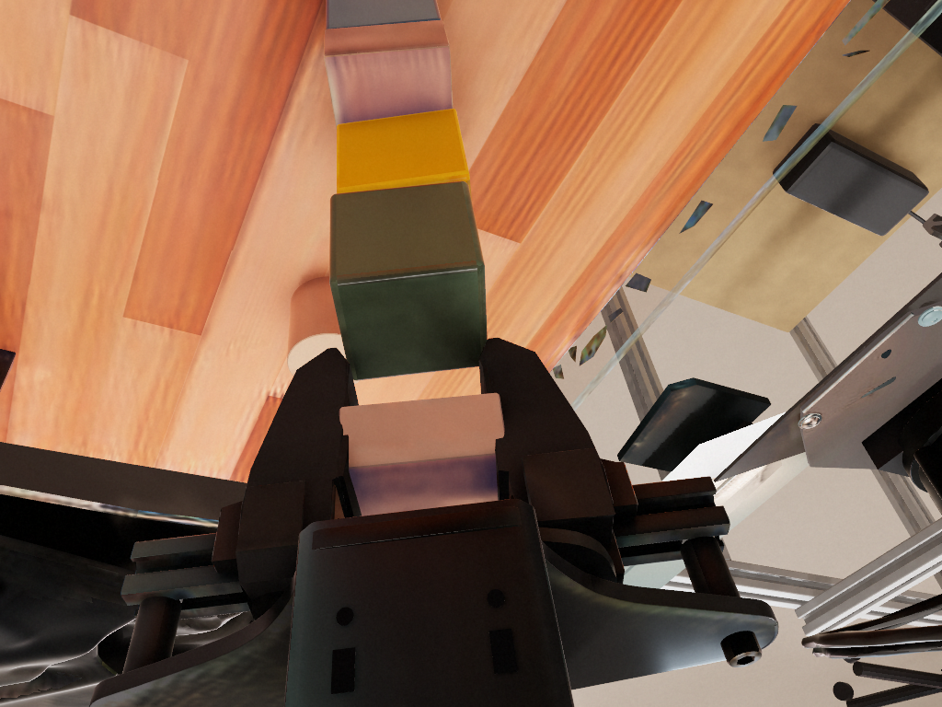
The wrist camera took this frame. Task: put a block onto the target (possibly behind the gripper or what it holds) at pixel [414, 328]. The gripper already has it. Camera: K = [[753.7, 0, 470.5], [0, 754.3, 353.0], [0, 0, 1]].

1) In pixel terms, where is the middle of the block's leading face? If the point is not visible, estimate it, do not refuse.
[424, 445]
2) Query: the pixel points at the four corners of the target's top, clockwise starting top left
[327, 281], [486, 264], [488, 368], [350, 384]
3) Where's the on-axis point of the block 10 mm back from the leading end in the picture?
[427, 487]
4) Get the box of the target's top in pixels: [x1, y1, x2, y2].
[327, 264, 488, 384]
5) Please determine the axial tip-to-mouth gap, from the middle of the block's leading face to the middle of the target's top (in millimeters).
18.8 mm
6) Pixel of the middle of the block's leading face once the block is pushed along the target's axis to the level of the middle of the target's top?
[417, 375]
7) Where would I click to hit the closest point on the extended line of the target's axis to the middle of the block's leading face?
[422, 398]
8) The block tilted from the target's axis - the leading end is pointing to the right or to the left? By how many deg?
Right, 1.3 deg
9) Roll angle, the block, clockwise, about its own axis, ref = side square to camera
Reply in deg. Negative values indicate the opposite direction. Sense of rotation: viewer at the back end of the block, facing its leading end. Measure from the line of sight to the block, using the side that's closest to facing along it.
-1.2
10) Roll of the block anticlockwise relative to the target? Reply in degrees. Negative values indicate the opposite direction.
-0.7
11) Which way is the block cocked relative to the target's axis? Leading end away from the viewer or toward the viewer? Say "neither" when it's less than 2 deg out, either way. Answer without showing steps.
neither
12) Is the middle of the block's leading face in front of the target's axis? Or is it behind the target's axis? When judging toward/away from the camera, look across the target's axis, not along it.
Behind
